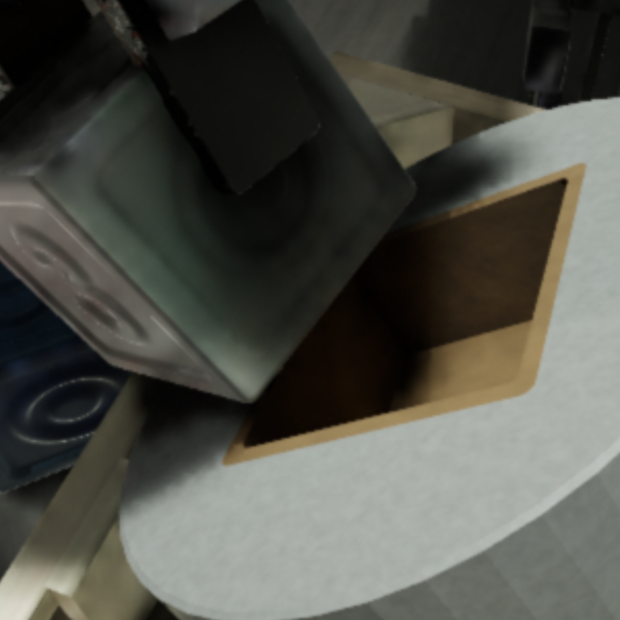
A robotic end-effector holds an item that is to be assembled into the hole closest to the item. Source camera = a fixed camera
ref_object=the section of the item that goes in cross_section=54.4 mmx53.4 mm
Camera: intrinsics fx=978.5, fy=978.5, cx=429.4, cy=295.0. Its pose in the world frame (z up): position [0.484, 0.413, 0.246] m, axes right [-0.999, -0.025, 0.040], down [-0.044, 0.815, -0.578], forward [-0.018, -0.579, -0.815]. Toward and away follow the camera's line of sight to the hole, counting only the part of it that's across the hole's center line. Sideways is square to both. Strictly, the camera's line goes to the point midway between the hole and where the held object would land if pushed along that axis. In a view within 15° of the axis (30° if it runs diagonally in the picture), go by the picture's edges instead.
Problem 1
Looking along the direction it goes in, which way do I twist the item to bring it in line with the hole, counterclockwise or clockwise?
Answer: Twist it 25° counterclockwise.

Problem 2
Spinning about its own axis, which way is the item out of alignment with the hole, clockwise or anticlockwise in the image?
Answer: It's out clockwise.

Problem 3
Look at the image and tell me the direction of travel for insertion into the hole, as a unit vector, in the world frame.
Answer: [-0.54, 0.32, -0.78]

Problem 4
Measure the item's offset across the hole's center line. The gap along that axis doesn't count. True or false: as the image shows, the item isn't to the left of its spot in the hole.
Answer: False

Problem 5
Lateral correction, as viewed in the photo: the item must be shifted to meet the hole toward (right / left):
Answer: Right

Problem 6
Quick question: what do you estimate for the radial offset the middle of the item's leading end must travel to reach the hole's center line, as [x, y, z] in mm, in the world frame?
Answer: [-24.7, 10.1, 21.4]

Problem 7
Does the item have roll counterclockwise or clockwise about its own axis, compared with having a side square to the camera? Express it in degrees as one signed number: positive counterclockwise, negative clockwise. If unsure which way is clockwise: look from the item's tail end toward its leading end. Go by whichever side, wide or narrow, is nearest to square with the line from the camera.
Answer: 22

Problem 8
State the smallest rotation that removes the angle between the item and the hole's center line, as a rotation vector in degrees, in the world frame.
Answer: [5, 2, -3]

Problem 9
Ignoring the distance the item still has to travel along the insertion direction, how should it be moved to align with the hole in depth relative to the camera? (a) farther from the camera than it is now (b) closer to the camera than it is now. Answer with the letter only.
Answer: b

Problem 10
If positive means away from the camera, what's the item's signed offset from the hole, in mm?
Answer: +27.5 mm

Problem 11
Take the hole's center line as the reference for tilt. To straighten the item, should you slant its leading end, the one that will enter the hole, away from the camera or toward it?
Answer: toward

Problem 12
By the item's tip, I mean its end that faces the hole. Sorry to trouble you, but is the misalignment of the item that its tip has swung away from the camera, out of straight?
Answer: Yes
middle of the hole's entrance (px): [411, 307]
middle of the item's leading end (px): [261, 282]
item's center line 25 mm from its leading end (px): [183, 192]
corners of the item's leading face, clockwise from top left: [266, 190], [423, 190], [254, 409], [112, 368]
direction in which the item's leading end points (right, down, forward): [0.50, 0.67, 0.55]
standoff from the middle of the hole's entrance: 10.6 mm
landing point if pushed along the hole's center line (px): [291, 320]
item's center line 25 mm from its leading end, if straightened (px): [185, 185]
